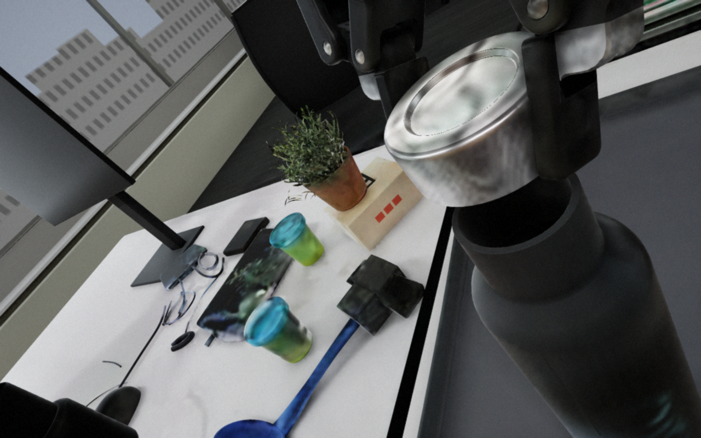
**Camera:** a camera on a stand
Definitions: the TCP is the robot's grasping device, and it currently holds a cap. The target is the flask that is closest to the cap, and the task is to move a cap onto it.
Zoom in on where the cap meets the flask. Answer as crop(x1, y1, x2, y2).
crop(340, 0, 680, 340)
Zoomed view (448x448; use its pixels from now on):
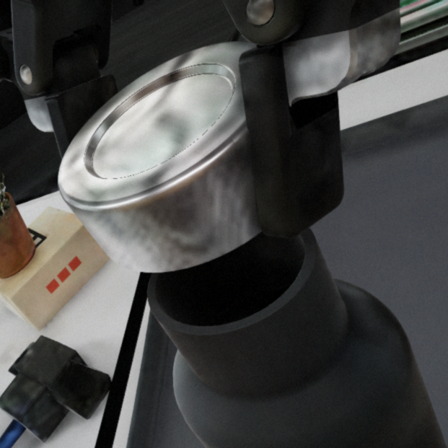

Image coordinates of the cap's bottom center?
(196, 189)

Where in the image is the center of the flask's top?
(224, 267)

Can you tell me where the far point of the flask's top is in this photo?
(201, 223)

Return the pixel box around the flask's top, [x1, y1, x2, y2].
[147, 208, 317, 334]

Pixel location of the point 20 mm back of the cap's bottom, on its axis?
(160, 130)

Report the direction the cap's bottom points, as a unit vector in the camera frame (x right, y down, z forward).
[0.60, 0.61, 0.52]

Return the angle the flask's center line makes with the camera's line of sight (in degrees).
50°

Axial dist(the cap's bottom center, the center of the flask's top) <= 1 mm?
no

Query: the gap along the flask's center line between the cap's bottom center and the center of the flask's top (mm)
28.1 mm

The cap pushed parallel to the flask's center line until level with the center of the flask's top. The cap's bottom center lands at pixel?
(236, 263)

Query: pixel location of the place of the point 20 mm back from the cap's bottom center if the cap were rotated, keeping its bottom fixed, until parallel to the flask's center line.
(162, 128)

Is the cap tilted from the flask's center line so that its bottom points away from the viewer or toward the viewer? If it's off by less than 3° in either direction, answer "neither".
neither

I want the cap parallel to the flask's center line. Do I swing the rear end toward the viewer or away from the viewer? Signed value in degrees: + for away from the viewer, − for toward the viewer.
2
